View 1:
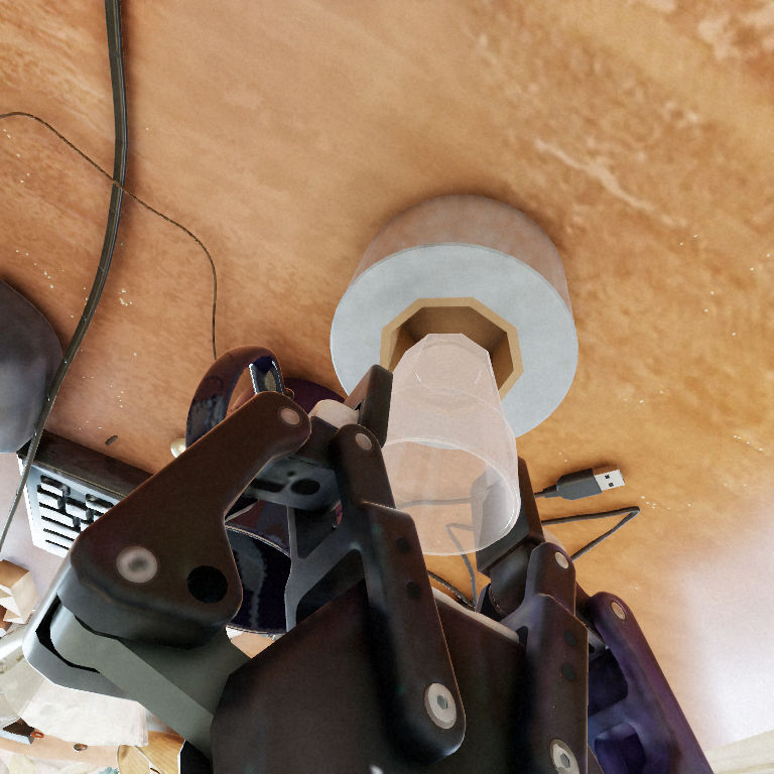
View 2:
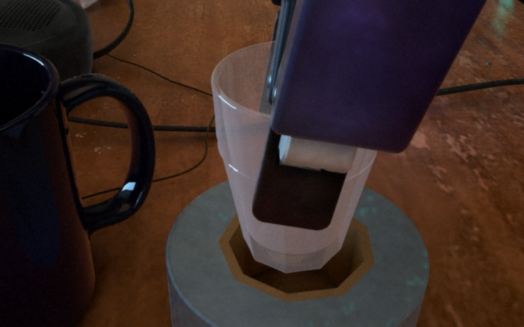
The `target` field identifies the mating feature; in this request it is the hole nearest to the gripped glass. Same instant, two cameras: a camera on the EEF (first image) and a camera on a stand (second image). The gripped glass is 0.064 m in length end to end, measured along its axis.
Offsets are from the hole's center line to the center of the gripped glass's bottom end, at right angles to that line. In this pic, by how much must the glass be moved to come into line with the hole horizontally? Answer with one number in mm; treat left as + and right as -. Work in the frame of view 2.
-1.6 mm

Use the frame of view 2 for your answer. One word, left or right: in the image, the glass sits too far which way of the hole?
left

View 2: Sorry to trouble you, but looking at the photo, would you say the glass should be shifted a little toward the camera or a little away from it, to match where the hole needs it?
away
